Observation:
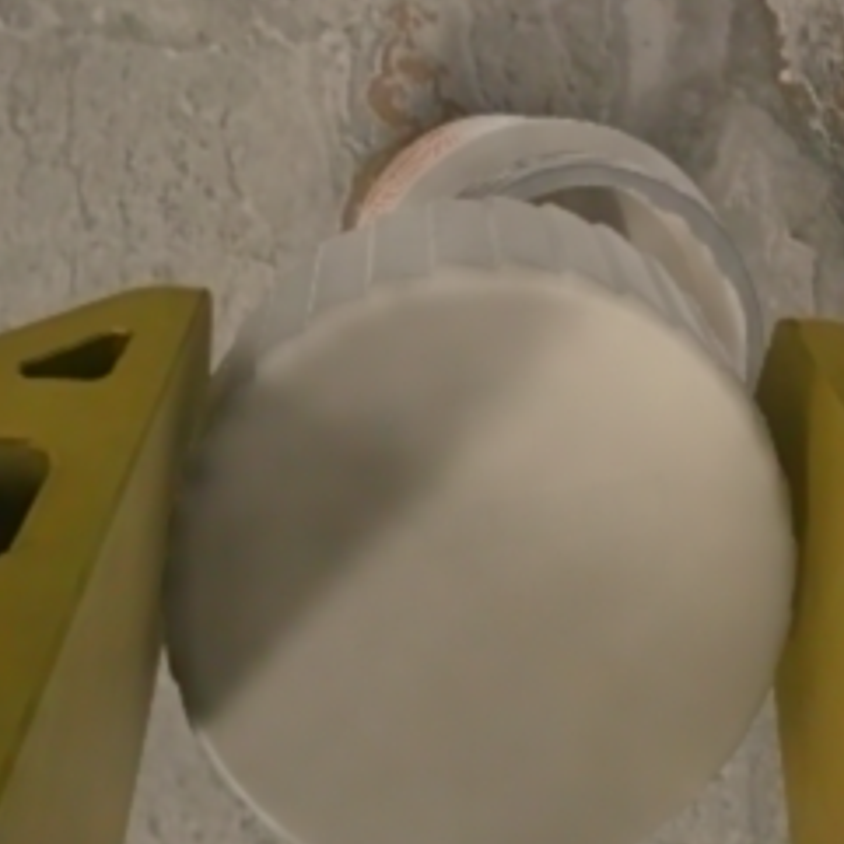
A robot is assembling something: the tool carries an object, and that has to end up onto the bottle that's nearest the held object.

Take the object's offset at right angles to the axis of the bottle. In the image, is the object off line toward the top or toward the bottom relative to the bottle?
Toward the bottom
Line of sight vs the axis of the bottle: 14.4 deg

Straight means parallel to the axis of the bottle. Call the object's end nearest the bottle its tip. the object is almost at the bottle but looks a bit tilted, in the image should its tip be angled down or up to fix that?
its tip should be angled down.

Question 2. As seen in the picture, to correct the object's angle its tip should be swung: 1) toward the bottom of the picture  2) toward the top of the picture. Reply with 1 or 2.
1
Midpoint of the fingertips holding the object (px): [489, 356]
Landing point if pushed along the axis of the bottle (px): [440, 392]
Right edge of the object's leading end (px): [748, 469]
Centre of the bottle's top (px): [591, 351]
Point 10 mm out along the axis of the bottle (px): [612, 371]

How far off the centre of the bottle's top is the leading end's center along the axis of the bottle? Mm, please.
Unclear when looking along the axis: probably 22 to 37 mm. A side view would settle it.

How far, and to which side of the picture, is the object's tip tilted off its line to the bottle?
3.2° to the right

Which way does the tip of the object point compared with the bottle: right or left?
Right
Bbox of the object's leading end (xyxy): [190, 195, 747, 751]
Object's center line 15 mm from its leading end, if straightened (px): [499, 534]
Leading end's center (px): [474, 473]
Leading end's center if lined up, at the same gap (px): [664, 419]
